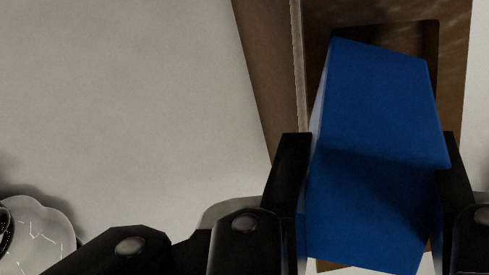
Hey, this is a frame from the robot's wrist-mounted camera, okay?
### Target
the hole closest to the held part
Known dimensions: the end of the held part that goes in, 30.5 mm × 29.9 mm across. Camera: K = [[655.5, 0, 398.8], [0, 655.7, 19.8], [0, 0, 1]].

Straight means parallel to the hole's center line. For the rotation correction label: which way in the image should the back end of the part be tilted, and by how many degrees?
Right, 8°
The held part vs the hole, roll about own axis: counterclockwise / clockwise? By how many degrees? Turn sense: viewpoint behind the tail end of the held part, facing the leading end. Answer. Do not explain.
16 degrees clockwise
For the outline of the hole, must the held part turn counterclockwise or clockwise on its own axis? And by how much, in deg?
16 degrees counterclockwise
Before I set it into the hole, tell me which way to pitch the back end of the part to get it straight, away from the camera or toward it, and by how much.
Away from the camera by 15°
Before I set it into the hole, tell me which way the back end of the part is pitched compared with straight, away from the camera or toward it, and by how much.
Toward the camera by 15°
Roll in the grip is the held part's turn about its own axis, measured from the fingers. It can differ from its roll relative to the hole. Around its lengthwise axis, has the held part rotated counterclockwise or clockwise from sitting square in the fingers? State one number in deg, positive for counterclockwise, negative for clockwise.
-15
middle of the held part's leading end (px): (368, 91)
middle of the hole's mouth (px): (385, 70)
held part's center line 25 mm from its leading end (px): (367, 132)
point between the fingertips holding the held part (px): (368, 166)
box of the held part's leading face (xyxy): [308, 34, 429, 145]
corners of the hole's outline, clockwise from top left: (329, 28), (441, 16), (435, 106), (333, 121)
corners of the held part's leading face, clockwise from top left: (331, 34), (429, 58), (402, 145), (308, 124)
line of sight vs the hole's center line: 37 degrees
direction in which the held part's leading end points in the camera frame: [-0.04, -0.33, 0.94]
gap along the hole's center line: 6.8 mm
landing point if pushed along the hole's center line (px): (363, 79)
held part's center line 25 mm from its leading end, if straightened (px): (387, 146)
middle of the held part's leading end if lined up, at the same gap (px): (391, 82)
